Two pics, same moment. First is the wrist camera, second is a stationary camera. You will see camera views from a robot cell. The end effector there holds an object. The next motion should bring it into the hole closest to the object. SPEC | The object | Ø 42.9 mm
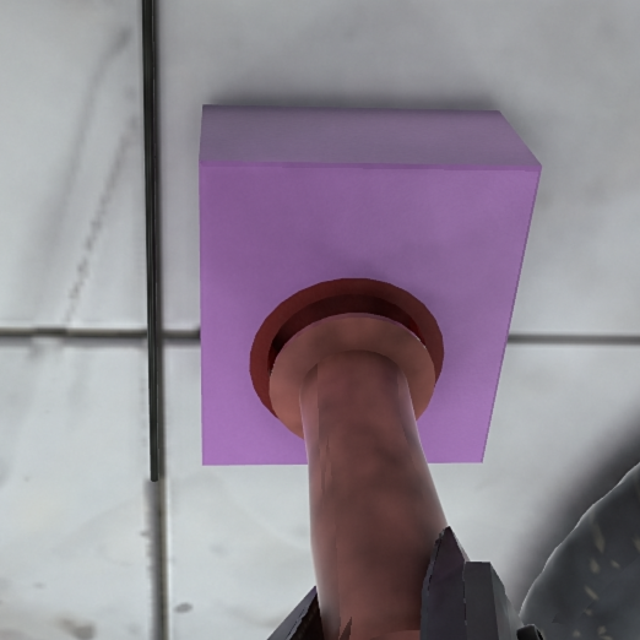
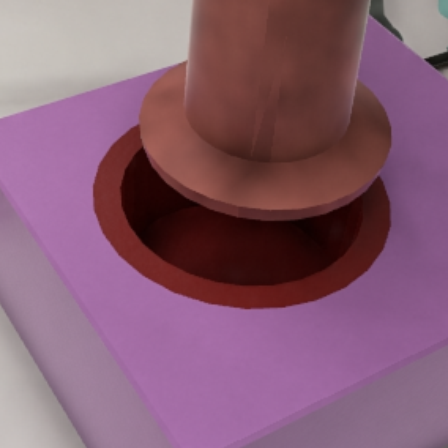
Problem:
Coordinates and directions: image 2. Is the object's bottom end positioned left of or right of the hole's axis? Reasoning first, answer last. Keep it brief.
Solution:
Leading end at (263, 134), hole at (241, 194)
Gap along the axis ≈ 12.3 mm
Pushed straight in, it lands at (255, 186)
Its miss has a component of 11.8 px right
Scale that way ≈ 5.52 px/mm
Offset = 11.8 / 5.52 = 2.1 mm
Answer: Right
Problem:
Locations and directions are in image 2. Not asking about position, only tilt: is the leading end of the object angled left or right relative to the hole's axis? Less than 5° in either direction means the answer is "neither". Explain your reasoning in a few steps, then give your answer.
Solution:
Leading end at (263, 134)
20 mm back along its center line: (275, 37)
If it were straight, that would be at (278, 37)
The difference has a component of 3.1 px left
At about 6.34 px/mm, that's 3.1 / 6.34 = 0.5 mm
Its tail end leans asin(0.5 / 20) = 1° that way, so its leading end points right
Answer: neither
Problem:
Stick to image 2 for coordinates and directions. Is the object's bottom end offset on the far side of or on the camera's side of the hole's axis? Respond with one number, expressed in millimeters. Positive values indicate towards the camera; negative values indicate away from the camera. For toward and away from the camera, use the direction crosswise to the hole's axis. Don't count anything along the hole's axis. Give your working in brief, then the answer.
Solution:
Image 2: leading end at (263, 134), hole at (241, 194)
Image 1: leading end at (351, 379), hole at (347, 362)
Let g be the gap along the axis, d the offset away from image 2's camera, and s the offset to the right in image 2
s ≈ 2.1 mm
In image 2 it looks 10.7 mm out along the axis: 0.73 g + 0.68 d - 0.01 s = 10.7
In image 1 it looks 4.6 mm out along the axis: 0.59 g - 0.64 d - 0.49 s = 4.6
Solving: g = 12.3 mm, d = 2.6 mm
Answer: -2.6
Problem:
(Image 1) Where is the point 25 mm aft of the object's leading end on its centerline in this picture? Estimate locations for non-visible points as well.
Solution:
(362, 444)
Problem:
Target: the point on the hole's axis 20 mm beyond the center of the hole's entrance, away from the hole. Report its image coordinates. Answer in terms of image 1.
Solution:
(356, 407)
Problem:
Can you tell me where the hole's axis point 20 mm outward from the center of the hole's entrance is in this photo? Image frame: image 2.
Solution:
(254, 106)
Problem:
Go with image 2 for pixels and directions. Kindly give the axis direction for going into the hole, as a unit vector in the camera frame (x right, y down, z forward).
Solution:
[-0.05, 0.68, 0.73]
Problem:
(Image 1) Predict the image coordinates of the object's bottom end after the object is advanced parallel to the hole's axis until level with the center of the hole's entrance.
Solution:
(345, 352)
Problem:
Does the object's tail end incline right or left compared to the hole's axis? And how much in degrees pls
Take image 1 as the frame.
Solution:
1° left
